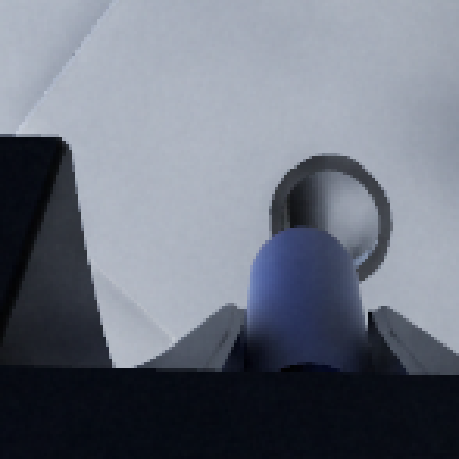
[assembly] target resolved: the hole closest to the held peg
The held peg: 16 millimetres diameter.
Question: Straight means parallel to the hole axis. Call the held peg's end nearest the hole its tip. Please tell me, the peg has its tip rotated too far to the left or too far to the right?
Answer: Too far to the left.
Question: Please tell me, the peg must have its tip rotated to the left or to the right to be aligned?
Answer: To the right.
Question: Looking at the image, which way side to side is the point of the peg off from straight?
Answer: Left
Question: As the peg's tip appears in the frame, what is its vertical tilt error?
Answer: Tip tilted up
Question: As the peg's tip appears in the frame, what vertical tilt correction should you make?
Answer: Tip tilted down
